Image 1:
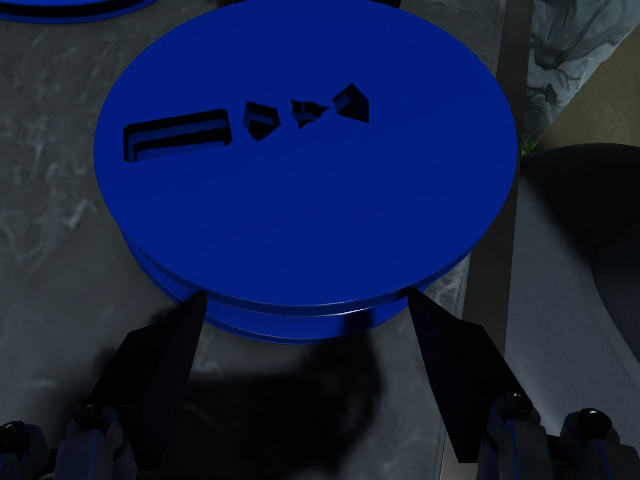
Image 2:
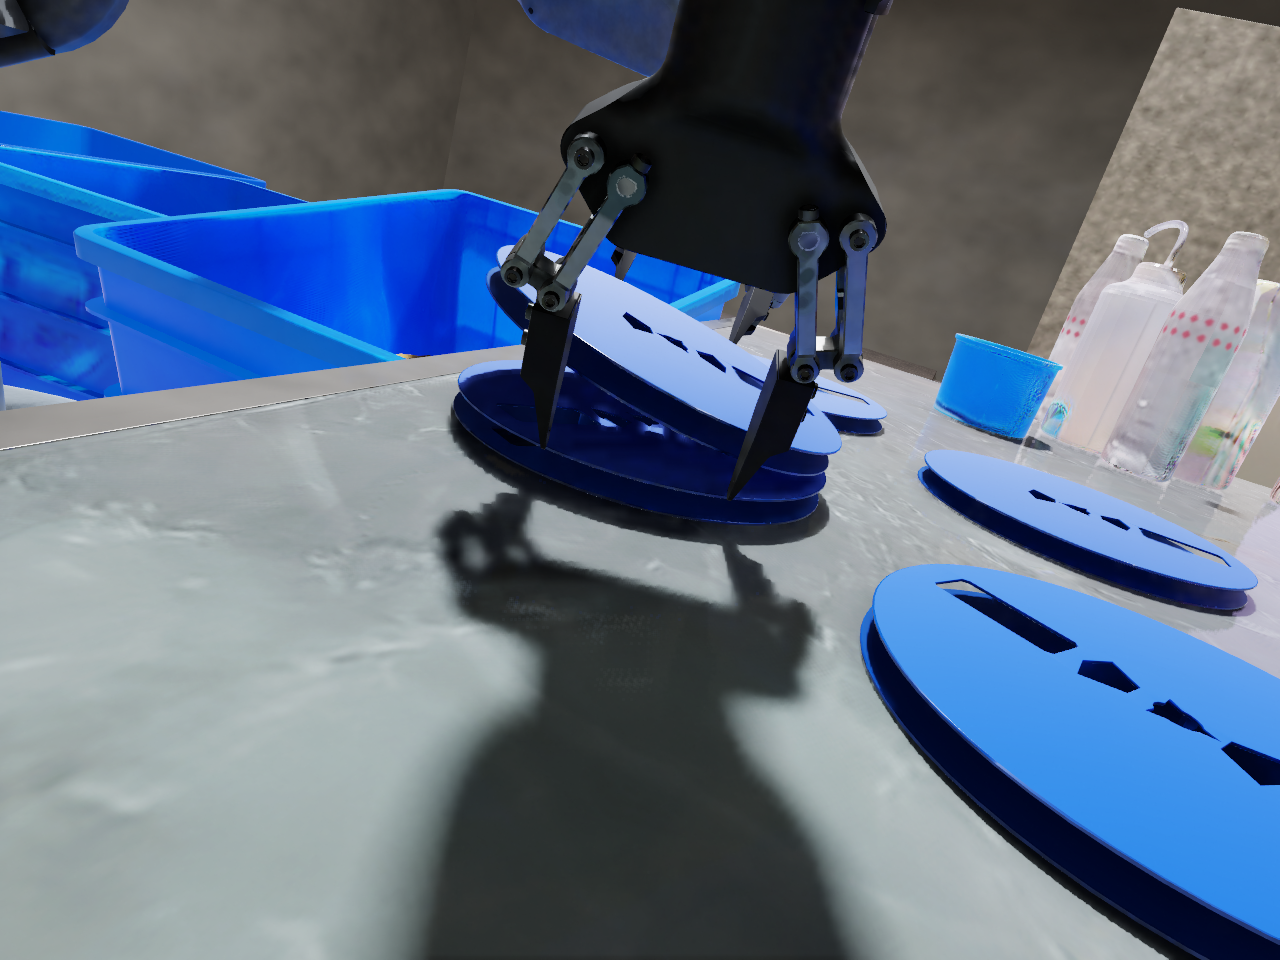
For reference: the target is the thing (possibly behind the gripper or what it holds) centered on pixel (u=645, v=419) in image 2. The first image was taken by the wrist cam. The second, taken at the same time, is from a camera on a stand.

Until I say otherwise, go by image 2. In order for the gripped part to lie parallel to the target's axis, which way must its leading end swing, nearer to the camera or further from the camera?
nearer

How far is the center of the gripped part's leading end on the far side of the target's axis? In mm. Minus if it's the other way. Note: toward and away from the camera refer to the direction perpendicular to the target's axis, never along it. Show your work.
Image 2: leading end at (663, 364), target at (645, 419)
Image 1: leading end at (307, 130), target at (297, 166)
Let g be the gap along the axis, d the offset away from image 2's camera, and s the offset to the right in image 2
s ≈ 0.8 mm
In image 2 it looks 27.0 mm out along the axis: 0.97 g + 0.24 d = 27.0
In image 1 it looks 16.5 mm out along the axis: 0.61 g - 0.78 d - 0.16 s = 16.5
Solving: g = 27.7 mm, d = 0.4 mm
So: +0.4

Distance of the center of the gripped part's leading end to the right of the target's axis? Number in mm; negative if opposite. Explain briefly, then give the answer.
Leading end at (663, 364), target at (645, 419)
Gap along the axis ≈ 27.7 mm
Pushed straight on, it lands at (647, 419)
Its miss has a component of 1.7 px to the right
Scale that way ≈ 2.09 px/mm
Offset = 1.7 / 2.09 = 0.8 mm
So: +0.8

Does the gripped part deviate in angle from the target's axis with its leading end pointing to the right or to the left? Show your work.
Leading end at (663, 364)
10 mm back along its center line: (673, 345)
If it were straight, that would be at (669, 343)
The difference has a component of 5.0 px to the right
At about 2.16 px/mm, that's 5.0 / 2.16 = 2.3 mm
Its top leans asin(2.3 / 10) = 13° that way, so its leading end points to the left
So: left
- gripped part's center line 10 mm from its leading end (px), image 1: (306, 114)
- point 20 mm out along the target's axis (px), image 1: (305, 141)
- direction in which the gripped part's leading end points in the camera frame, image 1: [0.00, 0.50, 0.87]
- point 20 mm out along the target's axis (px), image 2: (657, 379)
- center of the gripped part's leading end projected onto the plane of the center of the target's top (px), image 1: (296, 166)

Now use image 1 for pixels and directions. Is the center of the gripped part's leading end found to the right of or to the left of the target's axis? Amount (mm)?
left, 0.7 mm

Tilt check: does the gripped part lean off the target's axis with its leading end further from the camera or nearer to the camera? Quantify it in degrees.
0°
